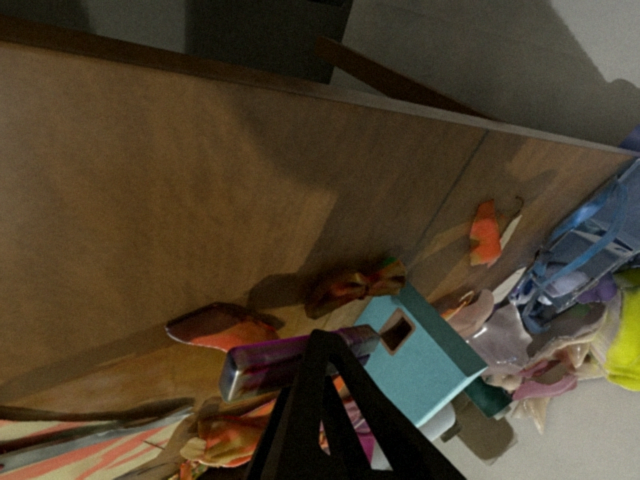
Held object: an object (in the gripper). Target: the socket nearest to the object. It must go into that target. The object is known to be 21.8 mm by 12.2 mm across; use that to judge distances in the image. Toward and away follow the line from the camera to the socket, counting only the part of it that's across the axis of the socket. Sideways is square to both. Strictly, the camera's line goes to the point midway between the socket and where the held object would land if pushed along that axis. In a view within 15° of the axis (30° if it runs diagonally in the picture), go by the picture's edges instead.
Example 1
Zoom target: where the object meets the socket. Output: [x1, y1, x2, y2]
[210, 210, 450, 450]
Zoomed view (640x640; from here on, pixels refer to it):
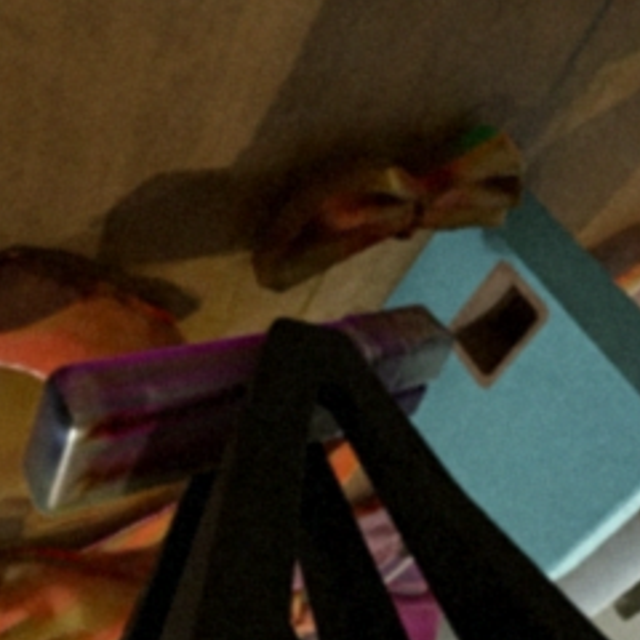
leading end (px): (423, 357)
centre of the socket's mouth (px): (493, 324)
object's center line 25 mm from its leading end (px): (333, 377)
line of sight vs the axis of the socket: 38°
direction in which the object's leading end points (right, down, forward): [0.78, 0.06, 0.62]
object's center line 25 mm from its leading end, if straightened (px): (336, 382)
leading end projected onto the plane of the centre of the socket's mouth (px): (506, 334)
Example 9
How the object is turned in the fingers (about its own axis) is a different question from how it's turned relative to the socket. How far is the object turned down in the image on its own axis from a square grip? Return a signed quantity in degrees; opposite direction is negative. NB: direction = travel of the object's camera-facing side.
-13
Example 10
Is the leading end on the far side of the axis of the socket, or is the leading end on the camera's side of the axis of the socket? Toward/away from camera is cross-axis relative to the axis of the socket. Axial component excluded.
camera's side
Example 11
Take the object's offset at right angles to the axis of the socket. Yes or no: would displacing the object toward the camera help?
No
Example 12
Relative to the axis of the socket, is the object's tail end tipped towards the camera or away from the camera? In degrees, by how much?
1° away
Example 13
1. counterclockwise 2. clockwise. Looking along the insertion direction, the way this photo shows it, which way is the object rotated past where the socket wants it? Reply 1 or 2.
1
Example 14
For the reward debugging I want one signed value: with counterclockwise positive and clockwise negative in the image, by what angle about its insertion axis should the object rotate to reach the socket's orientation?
-11°
